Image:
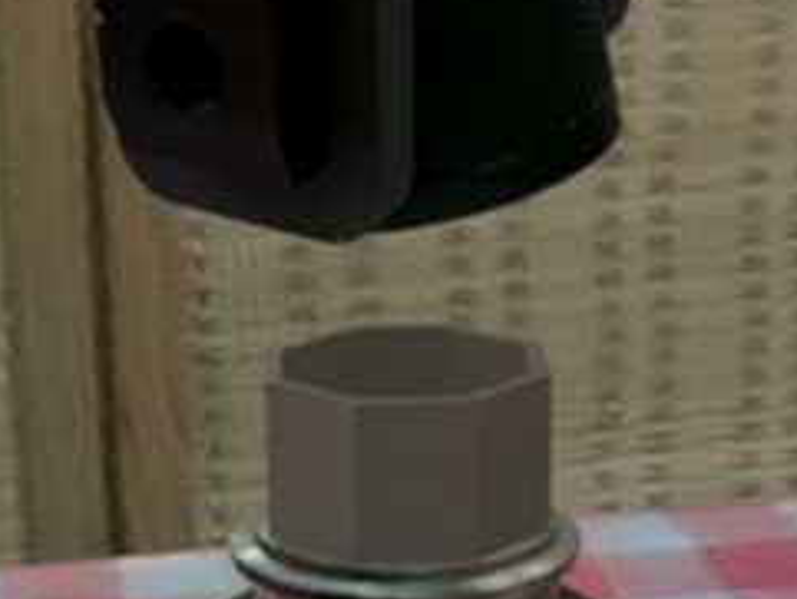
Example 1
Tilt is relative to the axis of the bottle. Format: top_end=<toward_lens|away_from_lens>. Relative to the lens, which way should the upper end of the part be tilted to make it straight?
top_end=away_from_lens
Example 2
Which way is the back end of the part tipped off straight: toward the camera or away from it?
The back end is tipped toward the camera.
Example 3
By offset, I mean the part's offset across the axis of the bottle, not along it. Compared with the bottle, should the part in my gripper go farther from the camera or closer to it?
It should go farther from the camera.
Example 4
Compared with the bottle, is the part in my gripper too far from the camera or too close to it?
It's too close to the camera.
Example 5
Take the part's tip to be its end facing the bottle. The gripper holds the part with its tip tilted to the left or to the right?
The tip is tilted to the right.
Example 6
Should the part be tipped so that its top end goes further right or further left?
right
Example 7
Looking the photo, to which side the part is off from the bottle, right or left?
Right
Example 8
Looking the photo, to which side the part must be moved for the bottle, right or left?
Left
